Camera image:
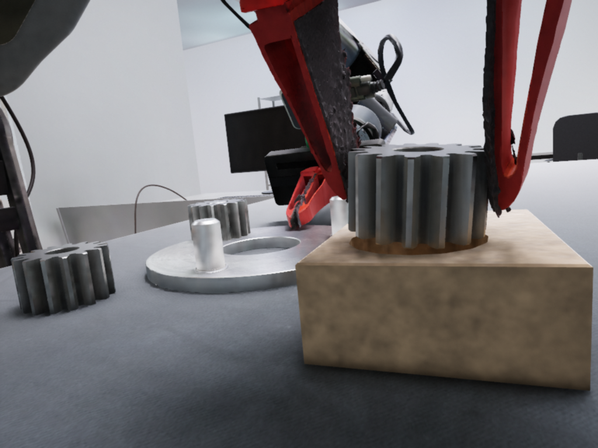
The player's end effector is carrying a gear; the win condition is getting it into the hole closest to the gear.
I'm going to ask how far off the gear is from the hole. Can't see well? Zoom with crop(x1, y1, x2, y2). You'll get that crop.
crop(320, 50, 550, 280)
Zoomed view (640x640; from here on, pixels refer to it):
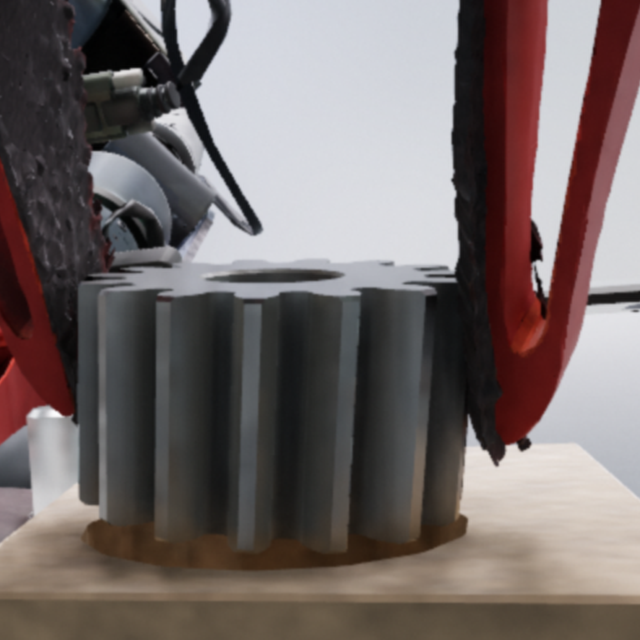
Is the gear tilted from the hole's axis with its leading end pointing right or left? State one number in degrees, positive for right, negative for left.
-4.2
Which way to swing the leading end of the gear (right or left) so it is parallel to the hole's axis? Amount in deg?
right, 4.2°
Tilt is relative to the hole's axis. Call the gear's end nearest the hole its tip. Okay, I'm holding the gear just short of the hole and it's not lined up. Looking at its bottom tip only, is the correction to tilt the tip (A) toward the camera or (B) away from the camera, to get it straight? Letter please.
A
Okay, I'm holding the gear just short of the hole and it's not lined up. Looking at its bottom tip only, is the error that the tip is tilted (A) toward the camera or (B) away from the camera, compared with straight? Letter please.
B
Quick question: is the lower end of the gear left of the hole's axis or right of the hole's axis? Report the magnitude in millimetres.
left, 0.3 mm
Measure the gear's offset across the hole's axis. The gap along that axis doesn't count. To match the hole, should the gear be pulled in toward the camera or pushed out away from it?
Pushed out
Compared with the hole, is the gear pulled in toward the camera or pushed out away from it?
Pulled in
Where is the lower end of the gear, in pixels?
[262, 496]
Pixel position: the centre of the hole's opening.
[266, 524]
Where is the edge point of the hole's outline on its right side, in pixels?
[467, 518]
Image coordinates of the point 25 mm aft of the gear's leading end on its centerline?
[270, 278]
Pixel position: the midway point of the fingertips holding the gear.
[265, 432]
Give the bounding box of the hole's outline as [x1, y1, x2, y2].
[81, 490, 468, 570]
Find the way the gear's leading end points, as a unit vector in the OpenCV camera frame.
[0.04, 0.96, 0.27]
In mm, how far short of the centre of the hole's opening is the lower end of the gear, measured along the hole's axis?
3.9 mm
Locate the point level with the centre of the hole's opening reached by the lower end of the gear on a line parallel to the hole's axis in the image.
[264, 528]
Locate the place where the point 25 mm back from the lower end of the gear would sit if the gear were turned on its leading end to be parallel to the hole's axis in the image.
[253, 277]
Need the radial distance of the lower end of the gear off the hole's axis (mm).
2.3 mm
